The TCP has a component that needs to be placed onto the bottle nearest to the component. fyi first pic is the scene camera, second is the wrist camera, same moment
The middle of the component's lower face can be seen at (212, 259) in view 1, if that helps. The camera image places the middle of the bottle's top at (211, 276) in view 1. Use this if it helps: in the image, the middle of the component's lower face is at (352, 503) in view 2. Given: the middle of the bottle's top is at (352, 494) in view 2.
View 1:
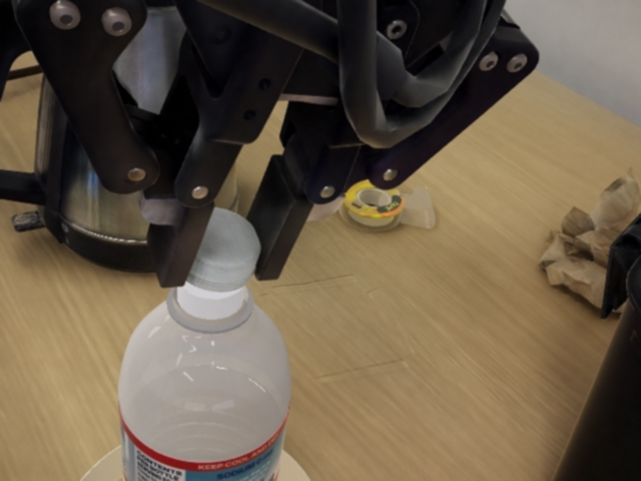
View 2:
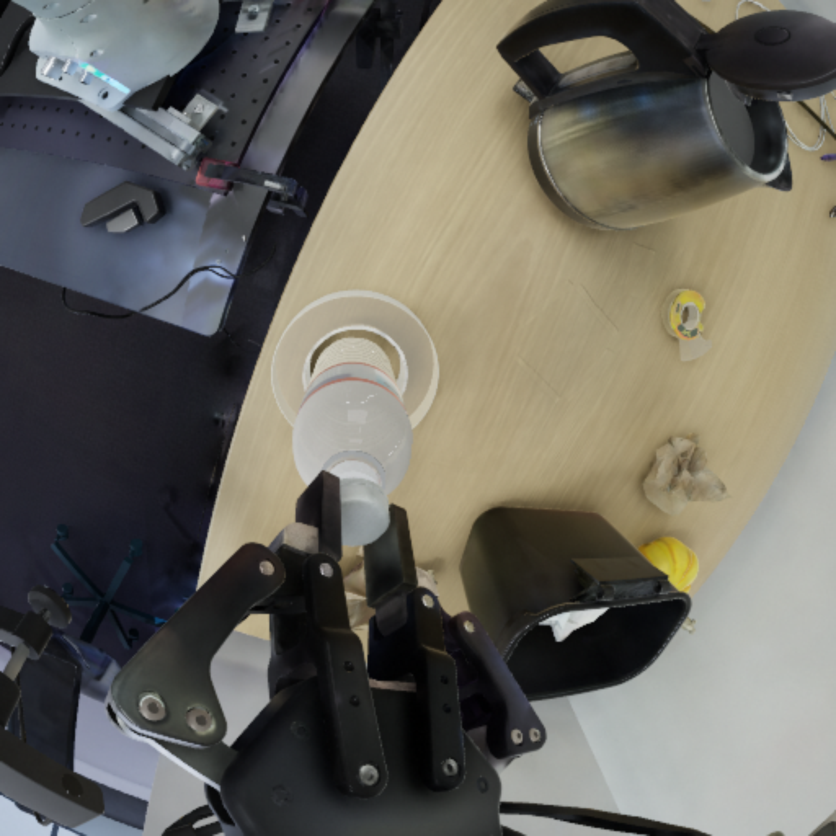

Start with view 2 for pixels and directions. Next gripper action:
Tilt the component's rear end 3° left and 12° closer to the camera, pivoting on its leading end. Then guide it straight on.
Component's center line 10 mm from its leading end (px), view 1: (219, 238)
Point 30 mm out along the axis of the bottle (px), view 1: (215, 201)
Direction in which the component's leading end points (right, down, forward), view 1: [-0.33, 0.70, 0.63]
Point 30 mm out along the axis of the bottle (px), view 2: (353, 539)
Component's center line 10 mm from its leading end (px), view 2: (354, 522)
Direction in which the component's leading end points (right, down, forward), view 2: [-0.17, -0.55, 0.82]
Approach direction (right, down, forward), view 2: [-0.14, -0.36, 0.92]
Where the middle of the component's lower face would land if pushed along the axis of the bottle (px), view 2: (352, 494)
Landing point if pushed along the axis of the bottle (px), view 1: (211, 276)
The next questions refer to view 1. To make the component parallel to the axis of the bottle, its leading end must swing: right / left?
Right
